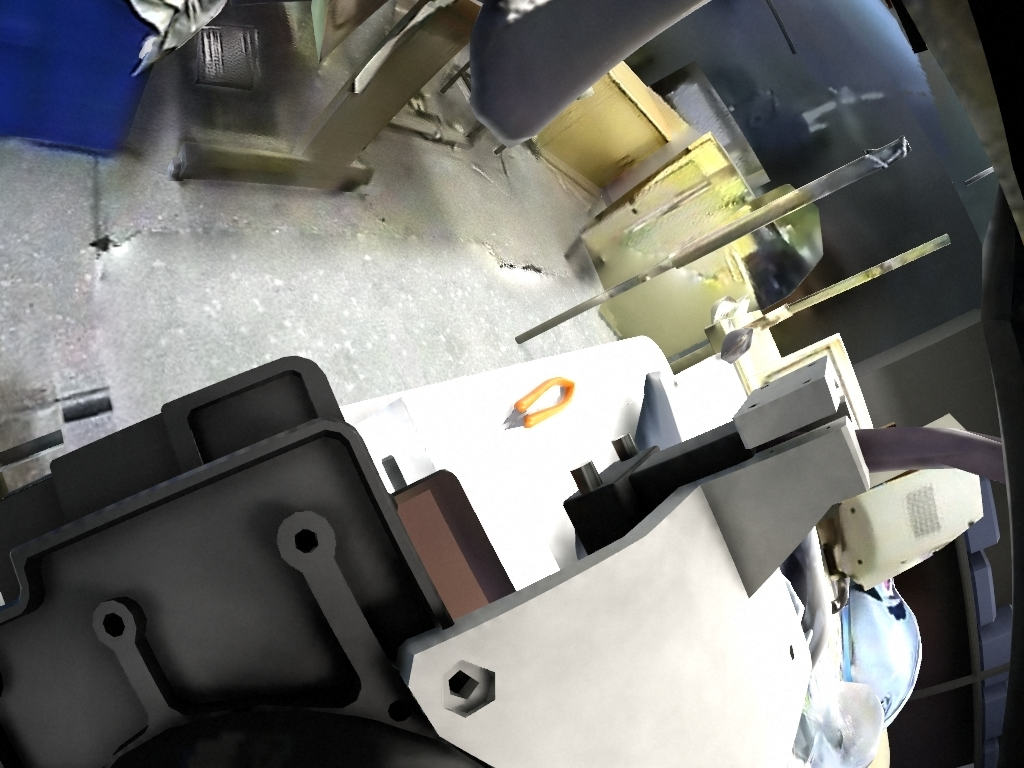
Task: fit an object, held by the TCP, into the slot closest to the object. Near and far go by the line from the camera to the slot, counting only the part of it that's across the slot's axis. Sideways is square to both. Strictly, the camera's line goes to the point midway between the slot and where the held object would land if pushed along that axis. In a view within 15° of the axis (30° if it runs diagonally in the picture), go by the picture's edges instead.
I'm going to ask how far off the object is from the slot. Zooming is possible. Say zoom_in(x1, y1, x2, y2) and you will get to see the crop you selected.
zoom_in(350, 380, 710, 740)
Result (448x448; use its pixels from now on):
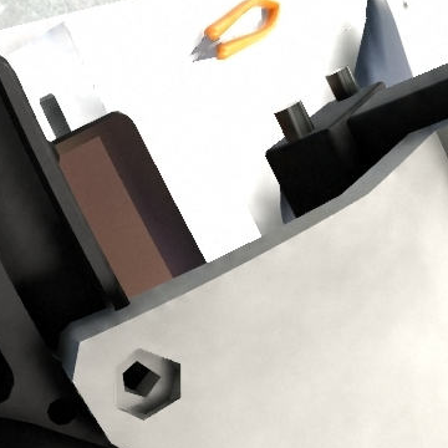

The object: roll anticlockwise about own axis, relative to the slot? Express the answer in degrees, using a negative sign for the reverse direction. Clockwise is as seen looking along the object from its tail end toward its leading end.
2

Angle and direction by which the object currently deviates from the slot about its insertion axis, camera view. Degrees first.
2° counterclockwise

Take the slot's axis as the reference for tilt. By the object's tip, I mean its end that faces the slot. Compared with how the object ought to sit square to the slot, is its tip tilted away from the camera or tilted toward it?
Away from the camera

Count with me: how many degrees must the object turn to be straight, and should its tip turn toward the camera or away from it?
10 degrees, toward the camera.

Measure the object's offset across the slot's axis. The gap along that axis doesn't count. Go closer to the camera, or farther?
Farther.

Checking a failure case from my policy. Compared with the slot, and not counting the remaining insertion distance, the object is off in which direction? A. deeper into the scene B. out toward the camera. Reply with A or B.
B
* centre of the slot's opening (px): [92, 193]
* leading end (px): [171, 213]
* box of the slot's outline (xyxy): [37, 91, 149, 286]
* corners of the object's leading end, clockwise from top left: [113, 122], [132, 113], [229, 299], [209, 304]
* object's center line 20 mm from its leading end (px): [142, 237]
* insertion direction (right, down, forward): [0.54, -0.21, 0.82]
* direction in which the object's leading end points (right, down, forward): [0.42, -0.12, 0.90]
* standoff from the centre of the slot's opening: 1.4 mm
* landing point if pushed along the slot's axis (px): [173, 211]
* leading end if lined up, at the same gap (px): [90, 194]
